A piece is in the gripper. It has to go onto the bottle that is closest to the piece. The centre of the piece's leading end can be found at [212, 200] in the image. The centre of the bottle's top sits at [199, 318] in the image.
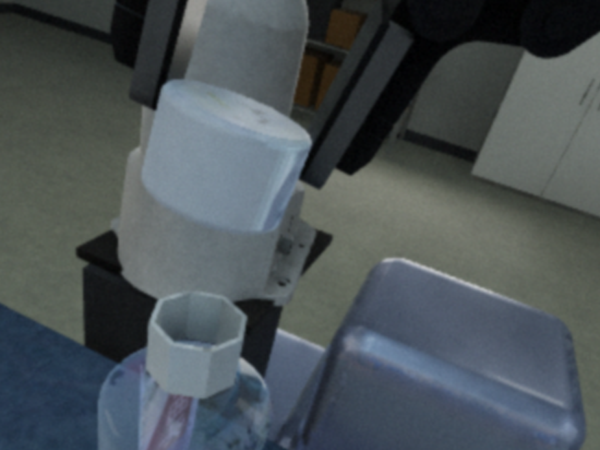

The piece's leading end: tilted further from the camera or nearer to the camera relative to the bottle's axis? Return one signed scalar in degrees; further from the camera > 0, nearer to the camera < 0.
-3
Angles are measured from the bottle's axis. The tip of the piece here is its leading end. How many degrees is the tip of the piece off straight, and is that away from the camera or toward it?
3°, toward the camera
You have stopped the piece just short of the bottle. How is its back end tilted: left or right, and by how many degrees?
Right, 9°
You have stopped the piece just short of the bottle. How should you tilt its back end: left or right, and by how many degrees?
Left, 9°
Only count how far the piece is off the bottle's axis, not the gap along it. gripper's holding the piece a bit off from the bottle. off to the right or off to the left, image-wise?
to the left
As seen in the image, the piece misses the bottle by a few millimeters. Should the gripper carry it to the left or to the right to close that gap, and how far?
To the right, 0.9 mm
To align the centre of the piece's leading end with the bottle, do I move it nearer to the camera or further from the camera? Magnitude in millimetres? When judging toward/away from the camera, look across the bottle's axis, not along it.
2.6 mm further
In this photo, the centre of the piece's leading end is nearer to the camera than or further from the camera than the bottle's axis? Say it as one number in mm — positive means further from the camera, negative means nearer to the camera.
-2.6
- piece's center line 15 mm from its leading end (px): [232, 138]
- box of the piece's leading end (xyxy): [140, 167, 278, 237]
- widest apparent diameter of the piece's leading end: 146 px
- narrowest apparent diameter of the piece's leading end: 53 px
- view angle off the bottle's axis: 52°
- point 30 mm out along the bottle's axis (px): [212, 222]
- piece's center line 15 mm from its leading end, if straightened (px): [220, 136]
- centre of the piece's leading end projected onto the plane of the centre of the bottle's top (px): [195, 323]
